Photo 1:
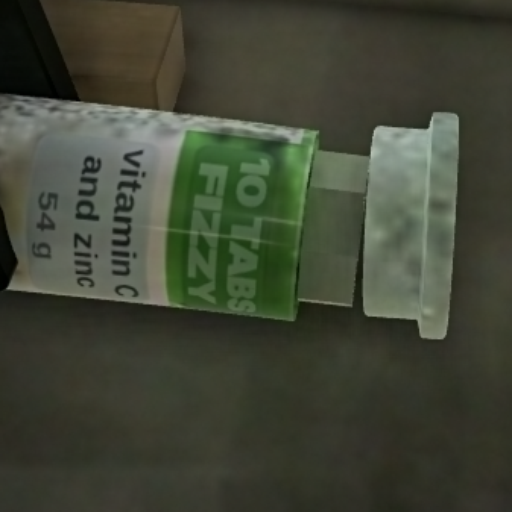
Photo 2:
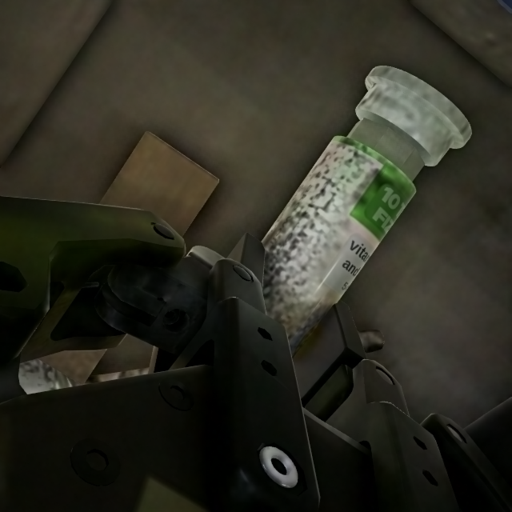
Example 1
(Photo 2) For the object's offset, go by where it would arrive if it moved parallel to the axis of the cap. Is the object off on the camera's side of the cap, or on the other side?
the other side
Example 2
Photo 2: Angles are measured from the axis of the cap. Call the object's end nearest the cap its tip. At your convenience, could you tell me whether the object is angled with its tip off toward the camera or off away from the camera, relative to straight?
Away
